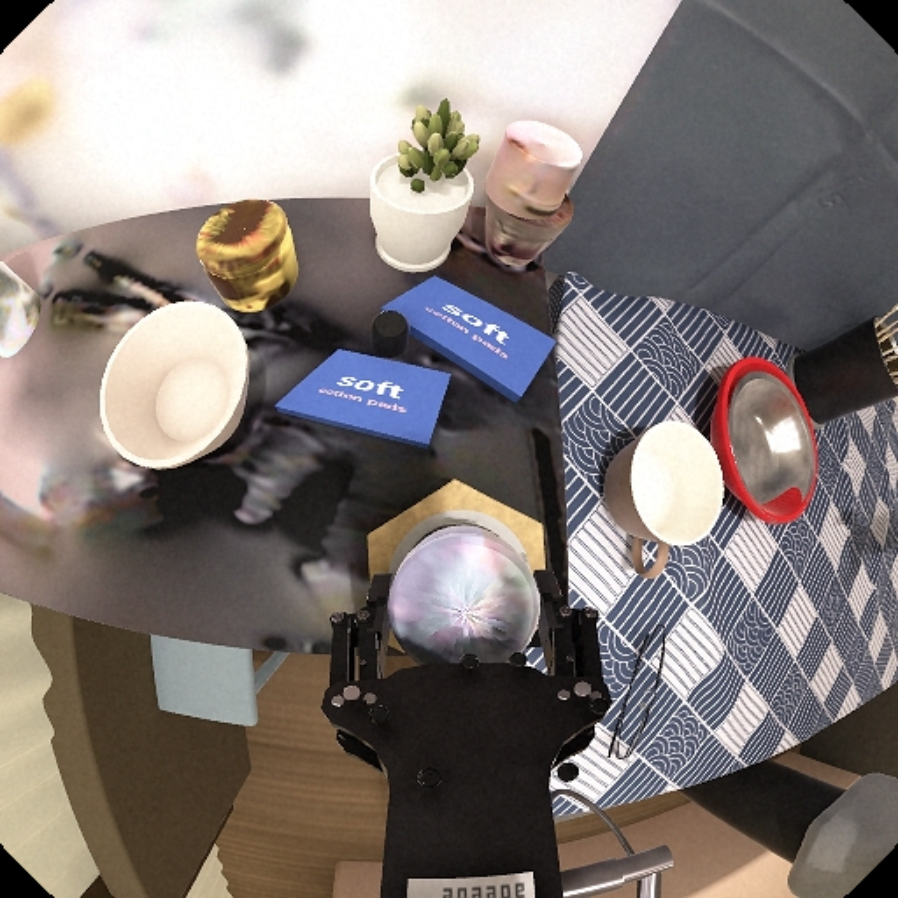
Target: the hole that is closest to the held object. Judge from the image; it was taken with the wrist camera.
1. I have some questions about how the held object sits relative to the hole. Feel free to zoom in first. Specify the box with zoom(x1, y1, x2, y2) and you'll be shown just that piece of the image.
zoom(330, 490, 530, 690)
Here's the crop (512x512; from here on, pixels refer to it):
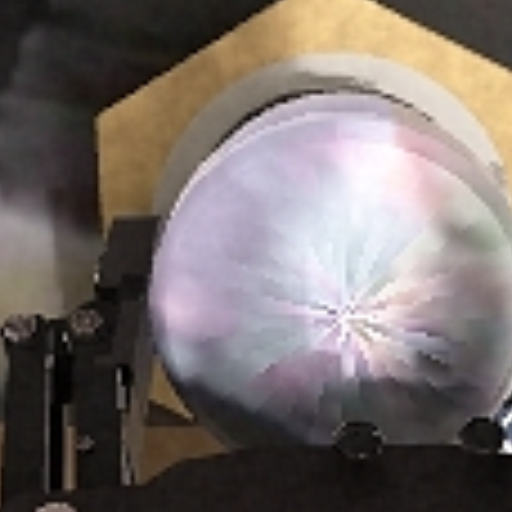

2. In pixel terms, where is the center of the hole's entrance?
[338, 237]

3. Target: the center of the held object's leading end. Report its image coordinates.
[341, 242]

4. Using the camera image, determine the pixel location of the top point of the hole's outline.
[337, 84]

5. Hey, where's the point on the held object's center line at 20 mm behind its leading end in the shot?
[342, 267]

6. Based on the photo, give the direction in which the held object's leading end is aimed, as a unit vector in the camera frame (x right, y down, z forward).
[0.02, 0.10, 0.99]

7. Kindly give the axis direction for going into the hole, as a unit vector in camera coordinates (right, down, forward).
[-0.16, 0.21, 0.96]

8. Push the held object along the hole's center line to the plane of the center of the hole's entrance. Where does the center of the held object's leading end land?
[334, 239]

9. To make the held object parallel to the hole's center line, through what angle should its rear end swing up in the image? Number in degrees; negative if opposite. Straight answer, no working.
7

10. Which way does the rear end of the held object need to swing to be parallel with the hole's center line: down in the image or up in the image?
Up

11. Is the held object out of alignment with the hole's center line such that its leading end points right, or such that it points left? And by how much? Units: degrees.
10 deg right

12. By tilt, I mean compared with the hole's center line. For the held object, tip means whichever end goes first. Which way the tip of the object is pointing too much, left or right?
It points too much to the right.

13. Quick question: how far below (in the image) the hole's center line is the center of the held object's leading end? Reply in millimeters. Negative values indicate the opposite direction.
0
